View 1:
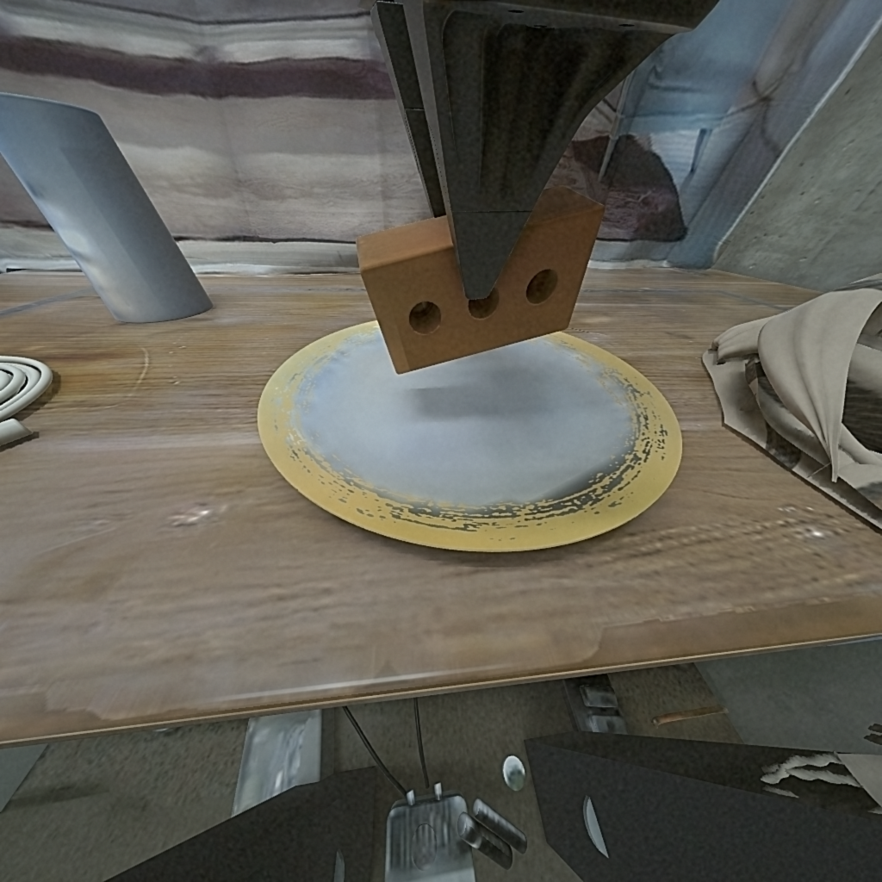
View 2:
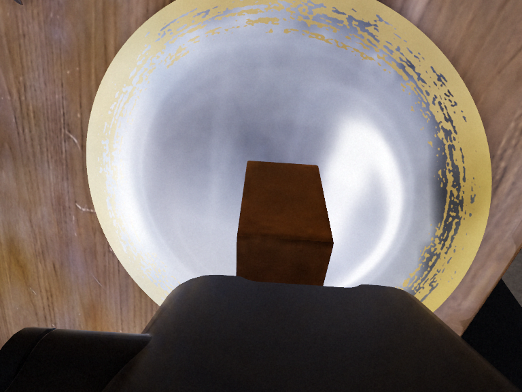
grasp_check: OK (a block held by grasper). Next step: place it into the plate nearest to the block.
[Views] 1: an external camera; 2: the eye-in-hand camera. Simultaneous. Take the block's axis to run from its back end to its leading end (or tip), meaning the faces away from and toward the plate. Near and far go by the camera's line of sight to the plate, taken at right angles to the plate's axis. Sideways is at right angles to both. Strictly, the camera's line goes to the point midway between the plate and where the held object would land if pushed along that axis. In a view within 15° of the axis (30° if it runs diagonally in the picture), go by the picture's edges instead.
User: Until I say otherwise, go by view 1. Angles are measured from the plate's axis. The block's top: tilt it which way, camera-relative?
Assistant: Away from the camera.
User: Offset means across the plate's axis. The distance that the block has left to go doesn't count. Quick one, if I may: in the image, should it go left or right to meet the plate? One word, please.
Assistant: left
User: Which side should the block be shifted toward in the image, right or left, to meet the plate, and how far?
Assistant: Left, 3.8 mm
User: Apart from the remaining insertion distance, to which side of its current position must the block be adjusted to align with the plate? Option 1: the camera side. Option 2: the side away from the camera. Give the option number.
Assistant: 2
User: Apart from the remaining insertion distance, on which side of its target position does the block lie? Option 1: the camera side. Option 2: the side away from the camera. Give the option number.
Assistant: 1
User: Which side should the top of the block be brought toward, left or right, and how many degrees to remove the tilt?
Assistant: Right, 7°
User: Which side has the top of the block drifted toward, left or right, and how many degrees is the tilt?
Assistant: Left, 7°
